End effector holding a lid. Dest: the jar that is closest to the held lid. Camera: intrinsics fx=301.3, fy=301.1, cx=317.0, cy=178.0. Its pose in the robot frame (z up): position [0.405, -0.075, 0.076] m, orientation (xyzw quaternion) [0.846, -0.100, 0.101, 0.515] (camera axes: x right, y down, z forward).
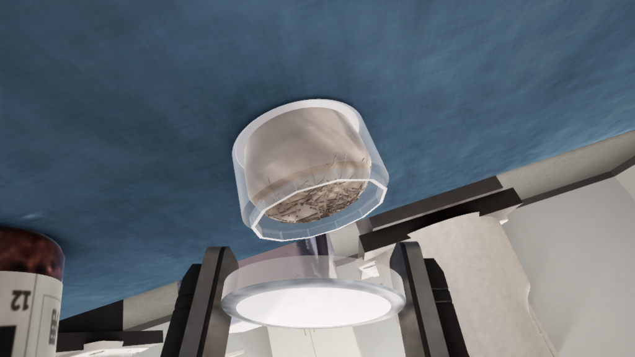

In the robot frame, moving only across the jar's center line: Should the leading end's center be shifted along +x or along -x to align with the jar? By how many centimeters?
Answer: +x, 1.0 cm

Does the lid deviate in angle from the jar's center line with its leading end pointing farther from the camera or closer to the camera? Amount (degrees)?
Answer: farther, 10°

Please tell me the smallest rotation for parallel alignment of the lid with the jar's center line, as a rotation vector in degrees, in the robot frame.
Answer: [10, 14, 0]

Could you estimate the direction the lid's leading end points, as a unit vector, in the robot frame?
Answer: [0.25, -0.18, -0.95]

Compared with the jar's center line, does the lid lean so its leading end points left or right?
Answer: right

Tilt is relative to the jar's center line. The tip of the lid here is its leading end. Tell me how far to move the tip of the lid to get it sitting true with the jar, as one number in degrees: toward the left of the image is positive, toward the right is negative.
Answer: 14°
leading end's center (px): [313, 289]
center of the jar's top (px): [321, 214]
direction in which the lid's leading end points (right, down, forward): [-0.01, -0.80, 0.60]
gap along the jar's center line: 2.7 cm
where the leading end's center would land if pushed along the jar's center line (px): [295, 221]
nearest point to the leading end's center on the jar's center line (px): [342, 281]
